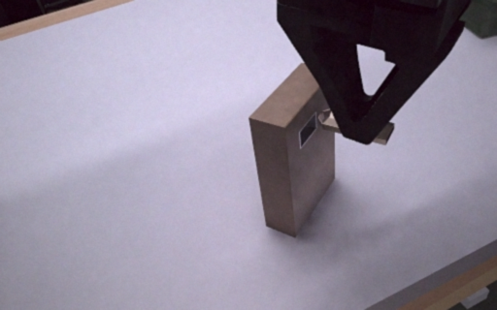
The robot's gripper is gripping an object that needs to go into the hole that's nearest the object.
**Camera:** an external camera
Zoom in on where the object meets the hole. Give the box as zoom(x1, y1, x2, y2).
zoom(280, 30, 430, 180)
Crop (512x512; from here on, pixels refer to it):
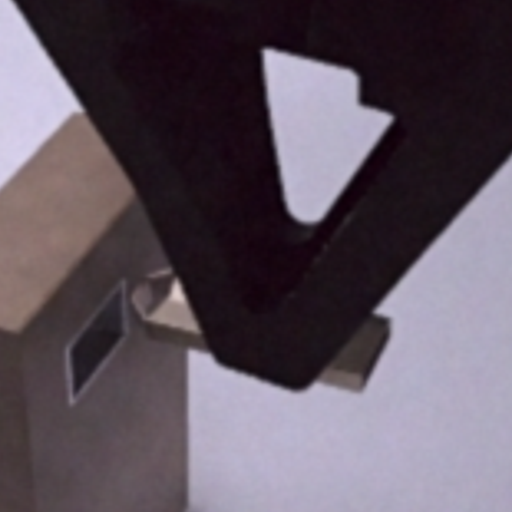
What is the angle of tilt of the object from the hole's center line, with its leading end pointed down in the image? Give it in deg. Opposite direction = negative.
0
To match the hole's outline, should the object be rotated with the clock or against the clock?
with
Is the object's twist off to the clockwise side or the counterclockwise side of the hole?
counterclockwise
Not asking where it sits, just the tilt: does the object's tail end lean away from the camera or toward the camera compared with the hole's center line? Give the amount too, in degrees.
Toward, 1°
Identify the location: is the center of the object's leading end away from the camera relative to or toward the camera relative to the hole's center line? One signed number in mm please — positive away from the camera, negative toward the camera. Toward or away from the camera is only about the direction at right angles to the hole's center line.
4
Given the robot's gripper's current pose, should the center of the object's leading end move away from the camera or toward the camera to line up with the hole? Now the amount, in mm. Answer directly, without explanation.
Toward, 4 mm
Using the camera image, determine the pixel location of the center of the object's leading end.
x=138, y=297
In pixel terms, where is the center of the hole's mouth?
x=97, y=341
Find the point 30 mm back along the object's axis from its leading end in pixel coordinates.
x=326, y=343
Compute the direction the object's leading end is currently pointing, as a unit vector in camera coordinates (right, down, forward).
[-0.83, -0.27, 0.49]
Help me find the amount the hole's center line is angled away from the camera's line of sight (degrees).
68°
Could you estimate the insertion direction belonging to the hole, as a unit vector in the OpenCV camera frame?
[-0.84, -0.27, 0.48]
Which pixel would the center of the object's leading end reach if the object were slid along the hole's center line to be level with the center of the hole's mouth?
x=121, y=292
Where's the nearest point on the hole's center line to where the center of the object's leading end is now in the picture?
x=115, y=346
